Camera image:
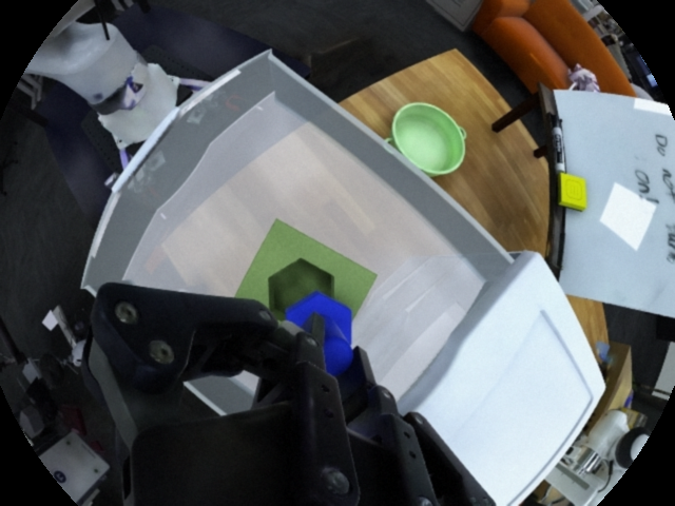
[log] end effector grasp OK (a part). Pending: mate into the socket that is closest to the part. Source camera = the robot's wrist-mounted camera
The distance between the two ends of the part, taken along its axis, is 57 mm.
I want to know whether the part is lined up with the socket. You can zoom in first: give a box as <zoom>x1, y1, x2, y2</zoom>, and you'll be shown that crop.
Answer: <zoom>190, 220, 390, 420</zoom>
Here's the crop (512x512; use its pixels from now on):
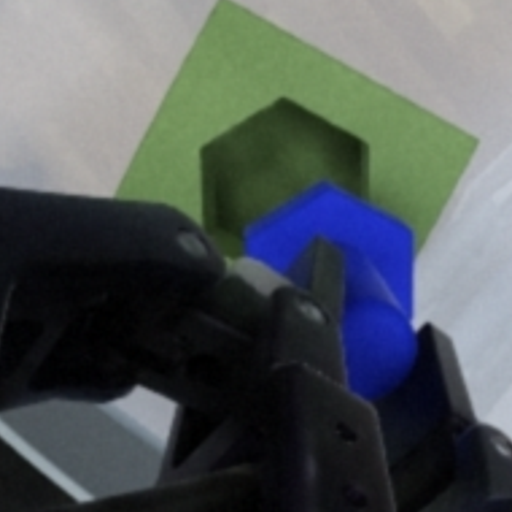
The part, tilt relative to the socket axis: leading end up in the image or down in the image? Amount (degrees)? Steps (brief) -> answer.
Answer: Leading end at [325, 268]
50 mm back along its center line: [357, 343]
If it were straight, that would be at [333, 331]
The difference has a component of 13.2 px down in the image
At about 4.58 px/mm, that's 13.2 / 4.58 = 2.9 mm
Its rear end leans asin(2.9 / 50) = 3° that way, so its leading end points up in the image
=> Up, 3°
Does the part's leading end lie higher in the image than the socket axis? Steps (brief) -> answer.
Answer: Leading end at [325, 268], socket at [285, 194]
Gap along the axis ≈ 4.5 mm
Pushed straight in, it lands at [325, 264]
Its miss has a component of 69.4 px down in the image
Scale that way ≈ 3.5 px/mm
Offset = 69.4 / 3.5 = 19.8 mm
=> No
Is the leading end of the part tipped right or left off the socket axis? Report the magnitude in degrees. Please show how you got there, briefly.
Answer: Leading end at [325, 268]
50 mm back along its center line: [357, 343]
If it were straight, that would be at [333, 331]
The difference has a component of 24.5 px right
At about 5.0 px/mm, that's 24.5 / 5.0 = 4.9 mm
Its rear end leans asin(4.9 / 50) = 6° that way, so its leading end points left
=> Left, 6°
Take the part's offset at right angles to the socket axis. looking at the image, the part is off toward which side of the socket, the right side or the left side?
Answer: the right side
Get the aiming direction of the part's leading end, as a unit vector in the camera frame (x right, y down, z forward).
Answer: [-0.20, -0.03, 0.98]
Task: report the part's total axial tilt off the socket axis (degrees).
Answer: 7°
